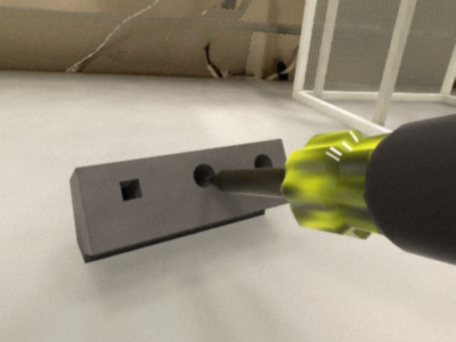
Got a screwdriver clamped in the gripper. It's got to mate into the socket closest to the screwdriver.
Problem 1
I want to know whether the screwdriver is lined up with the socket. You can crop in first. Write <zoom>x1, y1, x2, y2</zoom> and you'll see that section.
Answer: <zoom>170, 130, 270, 230</zoom>
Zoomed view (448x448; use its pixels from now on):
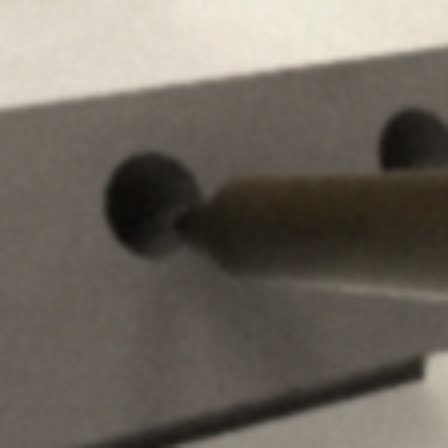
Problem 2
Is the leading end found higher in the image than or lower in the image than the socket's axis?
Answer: lower
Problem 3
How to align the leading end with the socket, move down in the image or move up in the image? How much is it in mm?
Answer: 2.3 mm up
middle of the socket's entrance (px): (155,206)
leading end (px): (172,225)
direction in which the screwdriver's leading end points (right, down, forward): [-0.50, 0.01, 0.87]
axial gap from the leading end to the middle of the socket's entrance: 1.3 mm
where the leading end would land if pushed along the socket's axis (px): (166,227)
